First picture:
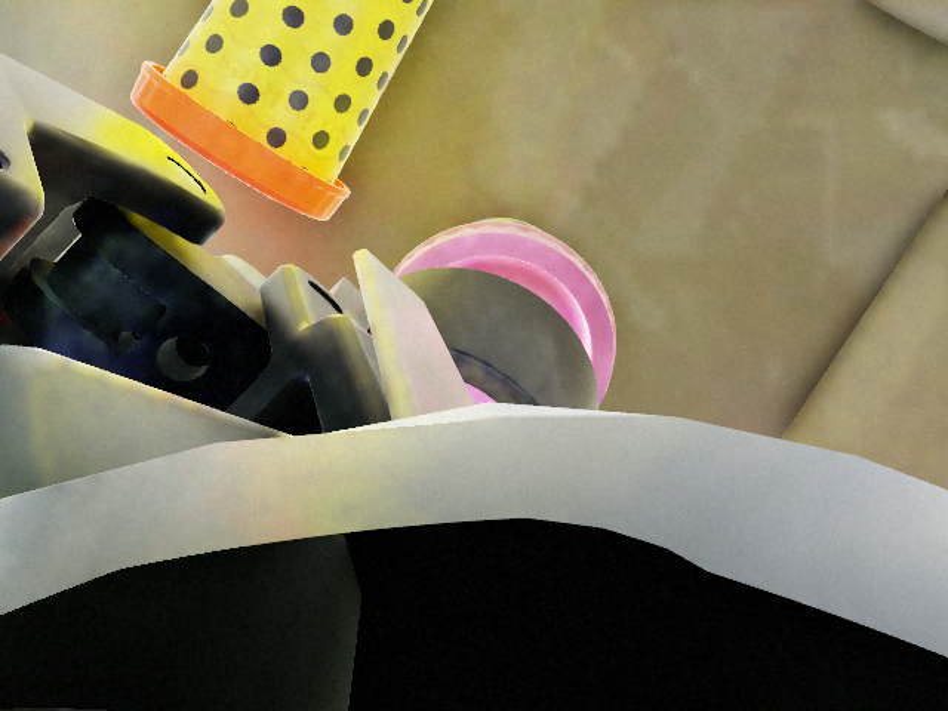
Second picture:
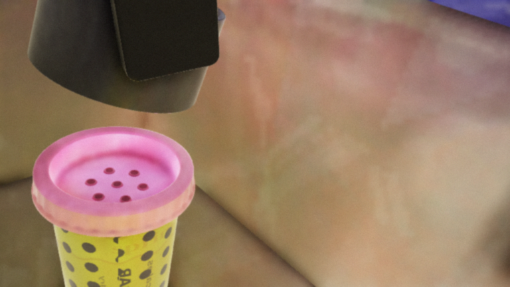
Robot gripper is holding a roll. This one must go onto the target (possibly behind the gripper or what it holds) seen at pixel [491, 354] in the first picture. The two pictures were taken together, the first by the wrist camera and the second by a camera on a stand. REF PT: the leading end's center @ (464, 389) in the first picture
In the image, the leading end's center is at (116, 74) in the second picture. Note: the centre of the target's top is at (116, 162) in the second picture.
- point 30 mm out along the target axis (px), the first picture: (484, 407)
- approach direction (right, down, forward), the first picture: [0.06, -0.30, 0.95]
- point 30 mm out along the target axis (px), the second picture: (115, 76)
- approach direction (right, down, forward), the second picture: [-0.14, 0.85, 0.50]
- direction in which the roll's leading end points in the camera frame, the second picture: [-0.37, 0.85, 0.37]
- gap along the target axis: 33.0 mm
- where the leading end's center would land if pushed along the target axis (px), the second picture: (118, 172)
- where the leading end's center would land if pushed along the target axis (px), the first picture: (475, 334)

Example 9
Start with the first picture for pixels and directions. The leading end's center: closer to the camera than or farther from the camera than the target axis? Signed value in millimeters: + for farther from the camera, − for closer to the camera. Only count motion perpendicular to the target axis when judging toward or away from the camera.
-3.7

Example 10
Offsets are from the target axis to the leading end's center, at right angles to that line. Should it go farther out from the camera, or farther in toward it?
Farther out from the camera, 3.7 mm.

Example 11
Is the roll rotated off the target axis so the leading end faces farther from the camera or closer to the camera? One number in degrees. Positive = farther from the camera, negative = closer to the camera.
-12

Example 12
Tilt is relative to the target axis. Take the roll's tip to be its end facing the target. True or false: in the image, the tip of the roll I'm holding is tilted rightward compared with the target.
True

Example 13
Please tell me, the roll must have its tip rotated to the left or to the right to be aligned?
To the left.
